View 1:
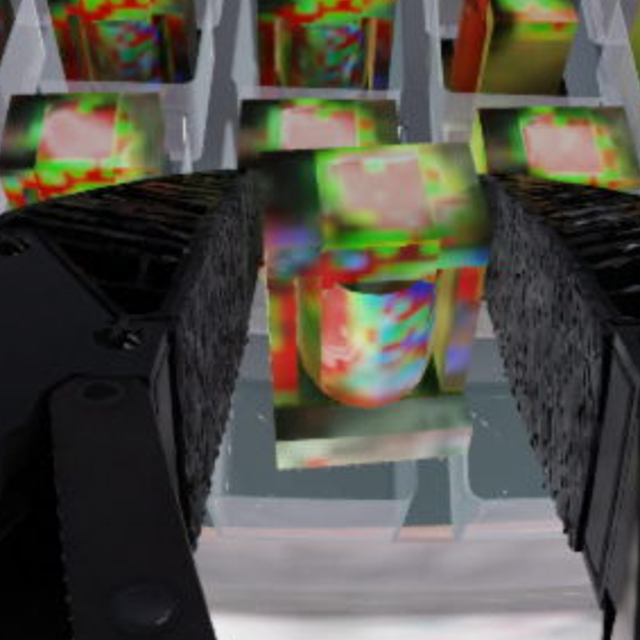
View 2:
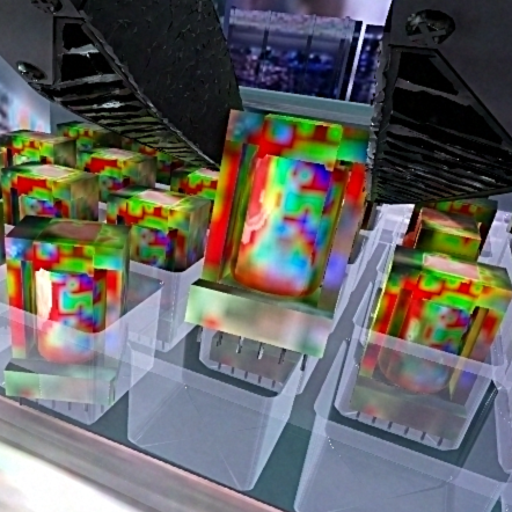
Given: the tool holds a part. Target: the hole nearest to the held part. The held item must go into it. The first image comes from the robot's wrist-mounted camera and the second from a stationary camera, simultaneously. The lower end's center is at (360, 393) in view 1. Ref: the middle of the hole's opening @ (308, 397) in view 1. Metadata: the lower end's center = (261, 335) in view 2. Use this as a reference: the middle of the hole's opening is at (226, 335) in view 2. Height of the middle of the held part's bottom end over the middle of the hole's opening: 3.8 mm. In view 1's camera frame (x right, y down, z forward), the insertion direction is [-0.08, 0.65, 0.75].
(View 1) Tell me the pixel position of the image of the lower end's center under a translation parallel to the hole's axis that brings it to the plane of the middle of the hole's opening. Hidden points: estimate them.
(359, 402)
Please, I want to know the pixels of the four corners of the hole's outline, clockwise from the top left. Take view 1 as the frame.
(208, 300), (414, 306), (420, 501), (192, 495)
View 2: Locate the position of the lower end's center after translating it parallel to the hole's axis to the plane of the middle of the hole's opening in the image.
(258, 347)
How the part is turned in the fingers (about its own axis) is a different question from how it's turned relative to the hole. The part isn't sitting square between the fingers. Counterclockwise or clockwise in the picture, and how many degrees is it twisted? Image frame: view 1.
Counterclockwise, 6°
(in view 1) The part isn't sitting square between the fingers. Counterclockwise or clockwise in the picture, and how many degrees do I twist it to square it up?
Clockwise, 6°
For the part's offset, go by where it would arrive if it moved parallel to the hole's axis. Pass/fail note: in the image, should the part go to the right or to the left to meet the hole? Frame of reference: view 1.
To the left
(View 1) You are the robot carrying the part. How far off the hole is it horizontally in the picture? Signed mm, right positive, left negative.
+9.5 mm
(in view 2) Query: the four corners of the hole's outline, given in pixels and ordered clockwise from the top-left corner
(122, 345), (191, 289), (317, 327), (275, 400)
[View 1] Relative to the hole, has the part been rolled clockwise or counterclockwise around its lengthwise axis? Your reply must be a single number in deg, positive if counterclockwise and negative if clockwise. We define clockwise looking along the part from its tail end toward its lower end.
6
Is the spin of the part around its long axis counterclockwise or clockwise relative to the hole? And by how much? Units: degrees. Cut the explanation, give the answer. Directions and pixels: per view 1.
6° counterclockwise
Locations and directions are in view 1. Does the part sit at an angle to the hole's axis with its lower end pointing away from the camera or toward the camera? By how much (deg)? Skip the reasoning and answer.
9° toward
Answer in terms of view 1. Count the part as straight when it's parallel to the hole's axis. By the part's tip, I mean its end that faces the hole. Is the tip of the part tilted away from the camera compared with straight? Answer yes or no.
no
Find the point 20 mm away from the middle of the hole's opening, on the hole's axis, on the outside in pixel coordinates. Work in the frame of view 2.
(237, 267)
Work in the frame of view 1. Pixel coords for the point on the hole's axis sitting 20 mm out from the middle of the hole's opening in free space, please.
(308, 348)
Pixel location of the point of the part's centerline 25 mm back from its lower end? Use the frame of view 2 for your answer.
(282, 240)
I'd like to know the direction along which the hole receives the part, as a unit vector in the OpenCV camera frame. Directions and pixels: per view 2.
[-0.10, 0.87, 0.47]
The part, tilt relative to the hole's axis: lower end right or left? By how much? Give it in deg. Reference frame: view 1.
1° right
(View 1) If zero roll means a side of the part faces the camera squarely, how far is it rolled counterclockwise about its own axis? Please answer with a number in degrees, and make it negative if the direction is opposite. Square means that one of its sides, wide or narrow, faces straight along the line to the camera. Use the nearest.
9
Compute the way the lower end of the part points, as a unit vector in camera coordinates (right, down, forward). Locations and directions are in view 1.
[-0.06, 0.76, 0.64]
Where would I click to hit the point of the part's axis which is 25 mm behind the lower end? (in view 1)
(365, 309)
